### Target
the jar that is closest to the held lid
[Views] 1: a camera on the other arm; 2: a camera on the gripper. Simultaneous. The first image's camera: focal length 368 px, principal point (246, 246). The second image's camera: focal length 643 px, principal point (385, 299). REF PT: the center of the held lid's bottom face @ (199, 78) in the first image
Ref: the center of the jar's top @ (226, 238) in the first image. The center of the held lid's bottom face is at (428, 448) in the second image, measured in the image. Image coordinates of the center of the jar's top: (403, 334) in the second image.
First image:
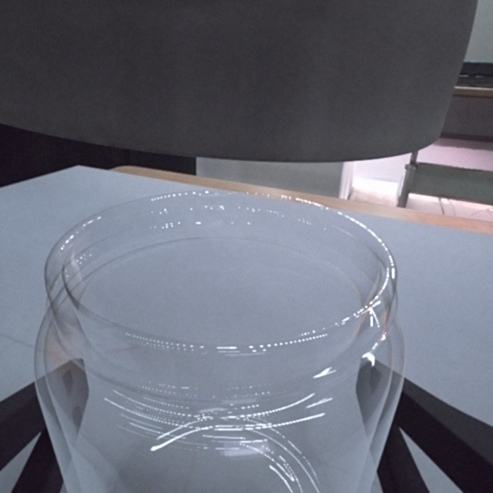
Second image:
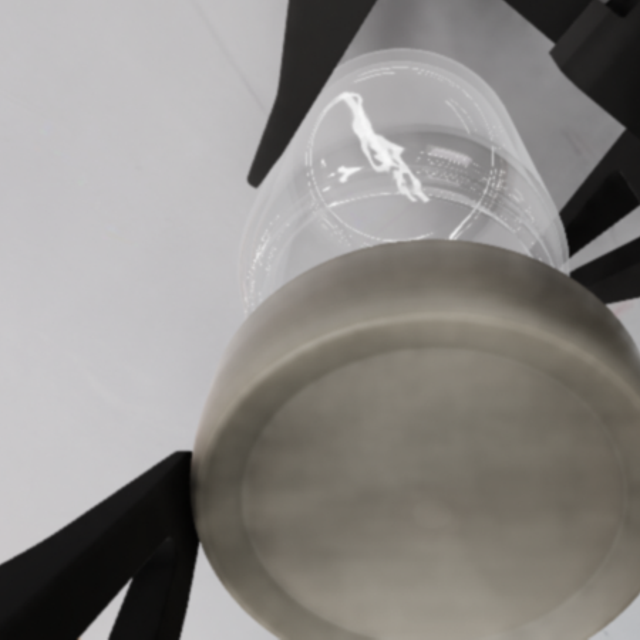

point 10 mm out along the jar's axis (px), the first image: (227, 195)
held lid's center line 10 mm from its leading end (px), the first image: (203, 14)
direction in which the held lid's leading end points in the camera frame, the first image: [-0.14, 0.83, 0.53]
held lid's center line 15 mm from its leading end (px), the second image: (431, 504)
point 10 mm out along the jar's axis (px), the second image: (403, 361)
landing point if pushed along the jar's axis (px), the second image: (422, 345)
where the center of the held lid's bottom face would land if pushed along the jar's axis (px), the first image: (202, 238)

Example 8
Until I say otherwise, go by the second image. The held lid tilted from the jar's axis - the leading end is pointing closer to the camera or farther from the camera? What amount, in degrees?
9° farther

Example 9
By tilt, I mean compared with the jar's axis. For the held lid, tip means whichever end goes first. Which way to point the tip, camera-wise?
Toward the camera.

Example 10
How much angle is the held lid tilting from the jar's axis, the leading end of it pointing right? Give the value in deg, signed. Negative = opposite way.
0

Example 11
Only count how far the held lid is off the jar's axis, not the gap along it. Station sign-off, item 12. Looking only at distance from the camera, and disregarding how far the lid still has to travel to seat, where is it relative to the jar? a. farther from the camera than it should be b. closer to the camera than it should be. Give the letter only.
a

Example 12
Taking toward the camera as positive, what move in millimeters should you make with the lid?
3.3 mm

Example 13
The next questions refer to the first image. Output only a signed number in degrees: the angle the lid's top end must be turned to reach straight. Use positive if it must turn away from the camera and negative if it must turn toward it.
7

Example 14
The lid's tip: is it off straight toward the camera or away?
Away, by 7°.

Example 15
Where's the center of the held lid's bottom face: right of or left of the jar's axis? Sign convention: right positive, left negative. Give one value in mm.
-5.4

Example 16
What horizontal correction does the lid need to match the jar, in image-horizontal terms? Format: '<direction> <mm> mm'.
right 5.4 mm
